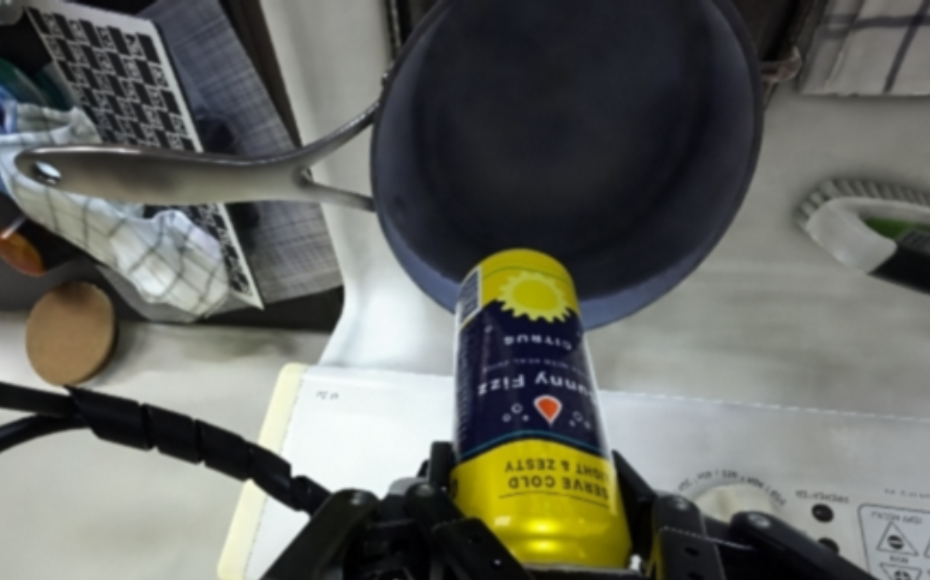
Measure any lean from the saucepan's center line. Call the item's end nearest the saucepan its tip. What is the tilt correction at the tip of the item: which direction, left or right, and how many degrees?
Right, 7.7°
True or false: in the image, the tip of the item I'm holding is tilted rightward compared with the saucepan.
False
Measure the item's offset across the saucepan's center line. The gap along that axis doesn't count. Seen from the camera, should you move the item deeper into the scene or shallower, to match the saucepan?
Shallower
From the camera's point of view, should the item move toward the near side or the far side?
Toward the near side.
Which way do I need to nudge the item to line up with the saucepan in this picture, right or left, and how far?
Right, 8.5 mm
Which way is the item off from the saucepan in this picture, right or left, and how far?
Left, 8.5 mm
